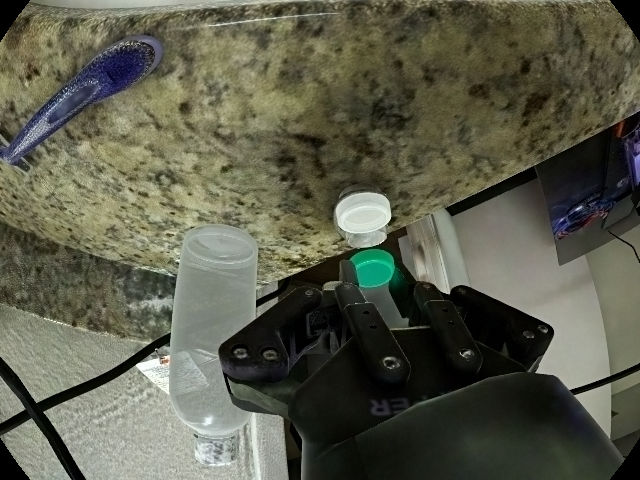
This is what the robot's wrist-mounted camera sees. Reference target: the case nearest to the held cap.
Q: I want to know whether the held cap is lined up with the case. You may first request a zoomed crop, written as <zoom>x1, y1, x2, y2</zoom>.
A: <zoom>310, 200, 410, 300</zoom>
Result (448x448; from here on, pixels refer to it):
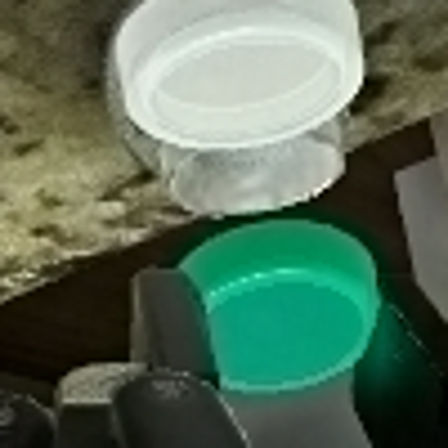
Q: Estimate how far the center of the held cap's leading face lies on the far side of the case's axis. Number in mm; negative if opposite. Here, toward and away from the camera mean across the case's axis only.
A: 3.8
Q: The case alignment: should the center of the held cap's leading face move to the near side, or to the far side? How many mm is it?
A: near side, 3.8 mm
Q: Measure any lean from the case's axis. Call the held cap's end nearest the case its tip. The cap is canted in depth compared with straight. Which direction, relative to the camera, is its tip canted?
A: Away from the camera
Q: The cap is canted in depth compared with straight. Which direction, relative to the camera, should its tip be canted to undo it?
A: Toward the camera
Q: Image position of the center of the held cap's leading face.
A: [272, 289]
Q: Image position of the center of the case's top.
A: [254, 177]
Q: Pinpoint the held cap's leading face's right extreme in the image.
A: [375, 272]
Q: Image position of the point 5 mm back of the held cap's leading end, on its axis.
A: [276, 316]
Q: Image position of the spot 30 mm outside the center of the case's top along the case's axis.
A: [283, 368]
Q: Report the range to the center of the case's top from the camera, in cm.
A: 17.5 cm
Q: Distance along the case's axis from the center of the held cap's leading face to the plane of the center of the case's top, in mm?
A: 16.7 mm
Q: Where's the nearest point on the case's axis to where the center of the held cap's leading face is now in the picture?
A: [270, 280]
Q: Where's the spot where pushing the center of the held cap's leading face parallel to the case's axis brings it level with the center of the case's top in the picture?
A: [256, 188]
